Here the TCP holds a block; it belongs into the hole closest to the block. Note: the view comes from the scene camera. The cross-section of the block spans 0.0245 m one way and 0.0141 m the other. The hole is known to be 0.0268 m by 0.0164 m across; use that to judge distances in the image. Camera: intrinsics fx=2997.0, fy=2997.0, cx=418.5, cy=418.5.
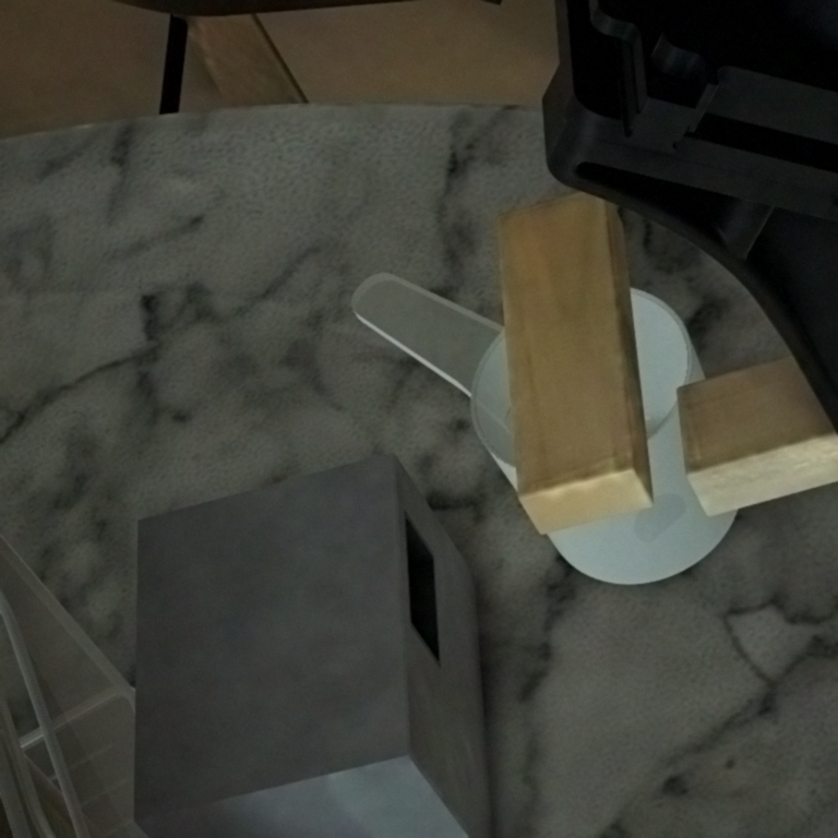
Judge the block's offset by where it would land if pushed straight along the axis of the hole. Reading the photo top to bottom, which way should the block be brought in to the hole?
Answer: Toward the bottom
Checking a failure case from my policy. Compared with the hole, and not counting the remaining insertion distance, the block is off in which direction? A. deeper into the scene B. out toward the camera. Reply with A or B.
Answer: B
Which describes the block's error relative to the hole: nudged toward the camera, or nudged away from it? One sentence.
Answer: It's nudged toward the camera.
